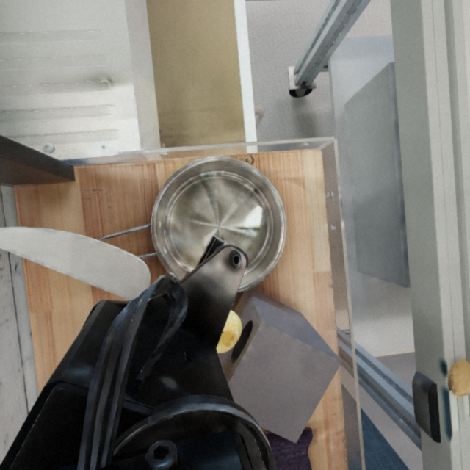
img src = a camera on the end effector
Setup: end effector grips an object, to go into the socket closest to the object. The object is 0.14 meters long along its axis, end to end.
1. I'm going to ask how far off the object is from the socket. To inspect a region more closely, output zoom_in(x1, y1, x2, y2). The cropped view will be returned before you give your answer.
zoom_in(90, 230, 310, 450)
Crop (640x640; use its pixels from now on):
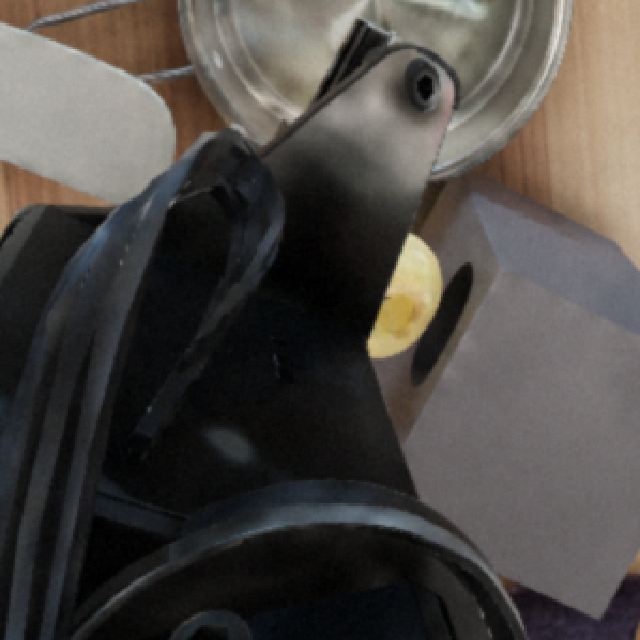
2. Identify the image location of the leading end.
[430, 314]
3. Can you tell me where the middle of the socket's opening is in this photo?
[441, 323]
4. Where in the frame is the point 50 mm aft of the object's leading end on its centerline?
[211, 210]
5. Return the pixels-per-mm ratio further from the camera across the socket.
1.4
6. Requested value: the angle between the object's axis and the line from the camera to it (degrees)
68°
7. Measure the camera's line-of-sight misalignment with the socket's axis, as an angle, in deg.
74°
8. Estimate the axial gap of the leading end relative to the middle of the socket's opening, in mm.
3.0 mm
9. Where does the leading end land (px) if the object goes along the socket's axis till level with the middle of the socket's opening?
[443, 320]
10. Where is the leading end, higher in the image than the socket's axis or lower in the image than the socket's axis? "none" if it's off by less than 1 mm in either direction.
none
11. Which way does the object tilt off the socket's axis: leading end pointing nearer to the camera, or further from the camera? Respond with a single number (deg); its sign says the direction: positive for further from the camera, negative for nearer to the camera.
7
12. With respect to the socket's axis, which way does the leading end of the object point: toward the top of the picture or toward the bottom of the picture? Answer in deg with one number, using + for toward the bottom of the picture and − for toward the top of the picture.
-1
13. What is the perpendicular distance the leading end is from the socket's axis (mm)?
0.7 mm
